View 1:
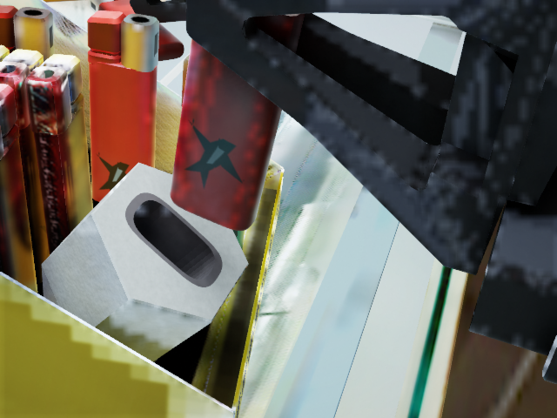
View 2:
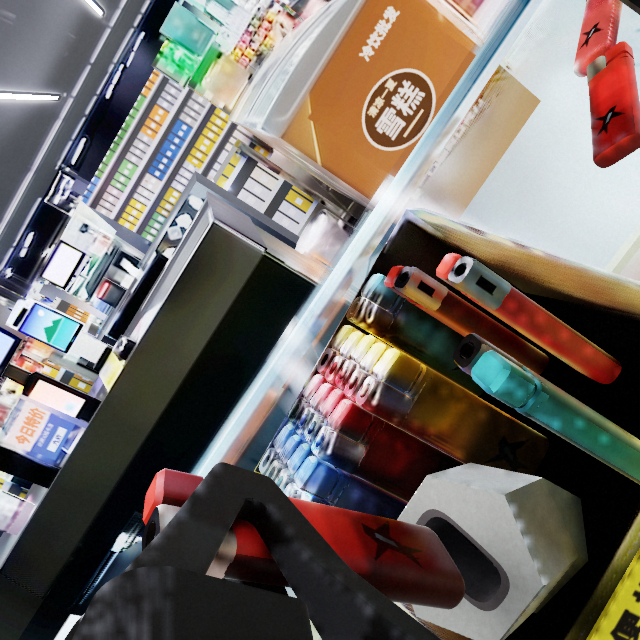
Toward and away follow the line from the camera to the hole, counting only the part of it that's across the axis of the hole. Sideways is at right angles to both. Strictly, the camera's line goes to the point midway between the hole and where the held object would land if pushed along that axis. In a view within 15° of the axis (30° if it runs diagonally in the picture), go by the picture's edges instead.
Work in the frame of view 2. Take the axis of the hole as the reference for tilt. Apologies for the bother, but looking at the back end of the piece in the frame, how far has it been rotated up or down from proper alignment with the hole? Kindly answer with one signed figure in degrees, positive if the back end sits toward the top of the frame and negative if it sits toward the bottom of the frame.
+26°
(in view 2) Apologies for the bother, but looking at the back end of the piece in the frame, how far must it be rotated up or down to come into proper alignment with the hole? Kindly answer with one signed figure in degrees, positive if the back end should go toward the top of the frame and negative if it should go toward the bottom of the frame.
-26°
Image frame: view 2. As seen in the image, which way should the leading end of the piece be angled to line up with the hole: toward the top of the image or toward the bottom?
top
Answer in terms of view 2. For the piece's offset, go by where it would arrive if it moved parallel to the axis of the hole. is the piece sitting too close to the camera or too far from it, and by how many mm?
too close to the camera, 3.0 mm
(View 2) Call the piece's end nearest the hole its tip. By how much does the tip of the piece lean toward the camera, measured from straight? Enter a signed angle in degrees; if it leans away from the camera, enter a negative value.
10°
